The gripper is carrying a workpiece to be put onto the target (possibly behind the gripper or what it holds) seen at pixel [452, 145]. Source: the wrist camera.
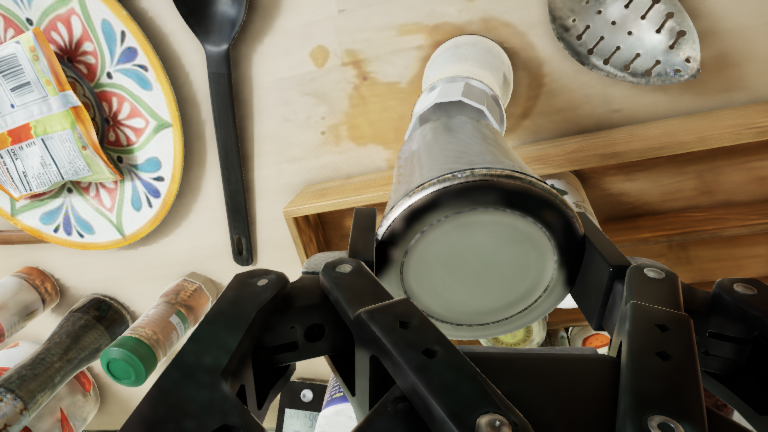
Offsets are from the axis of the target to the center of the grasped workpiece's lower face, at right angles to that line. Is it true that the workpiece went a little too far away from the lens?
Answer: Yes
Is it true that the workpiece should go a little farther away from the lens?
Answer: No
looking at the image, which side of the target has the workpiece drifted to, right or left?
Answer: right
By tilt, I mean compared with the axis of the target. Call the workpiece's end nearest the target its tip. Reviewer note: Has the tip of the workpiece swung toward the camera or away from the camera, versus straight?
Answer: The tip has swung 7.4° toward the camera.
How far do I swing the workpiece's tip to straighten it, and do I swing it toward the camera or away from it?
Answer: 7.4°, away from the camera
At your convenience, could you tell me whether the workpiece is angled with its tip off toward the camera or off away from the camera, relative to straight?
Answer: Toward
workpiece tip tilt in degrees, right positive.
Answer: -12.8
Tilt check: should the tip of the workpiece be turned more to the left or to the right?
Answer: right
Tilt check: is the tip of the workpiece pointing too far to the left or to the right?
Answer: left
